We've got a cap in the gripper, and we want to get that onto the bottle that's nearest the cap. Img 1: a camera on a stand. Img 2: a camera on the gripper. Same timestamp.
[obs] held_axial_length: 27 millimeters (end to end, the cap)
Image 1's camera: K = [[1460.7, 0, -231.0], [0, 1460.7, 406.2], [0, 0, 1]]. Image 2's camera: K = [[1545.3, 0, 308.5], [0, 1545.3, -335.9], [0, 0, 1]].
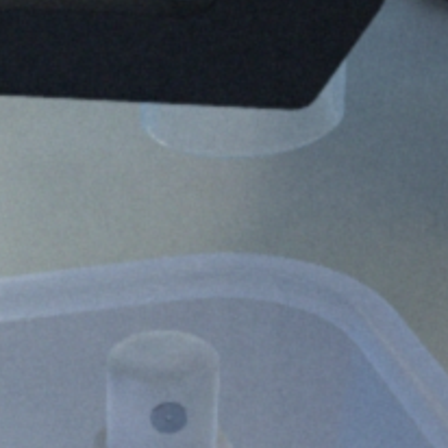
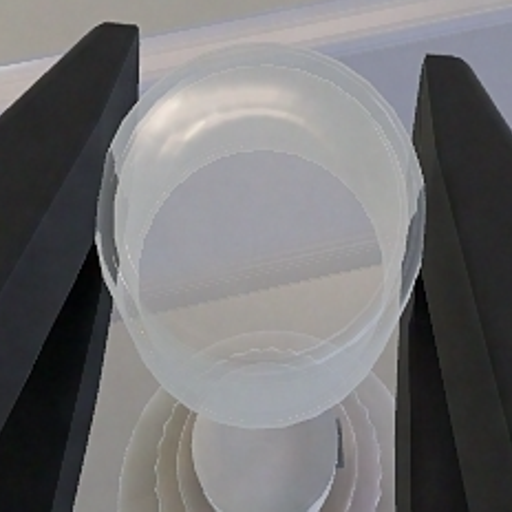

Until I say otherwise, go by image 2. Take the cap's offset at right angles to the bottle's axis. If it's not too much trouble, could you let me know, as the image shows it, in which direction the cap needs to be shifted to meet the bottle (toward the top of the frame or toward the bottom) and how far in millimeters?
Toward the bottom of the frame, 7.9 mm
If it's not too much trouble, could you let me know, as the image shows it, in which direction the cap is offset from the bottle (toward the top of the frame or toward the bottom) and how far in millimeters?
Toward the top of the frame, 7.9 mm
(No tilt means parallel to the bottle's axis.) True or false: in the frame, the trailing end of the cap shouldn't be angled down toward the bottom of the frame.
True
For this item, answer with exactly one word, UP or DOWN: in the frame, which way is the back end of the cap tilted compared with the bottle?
DOWN
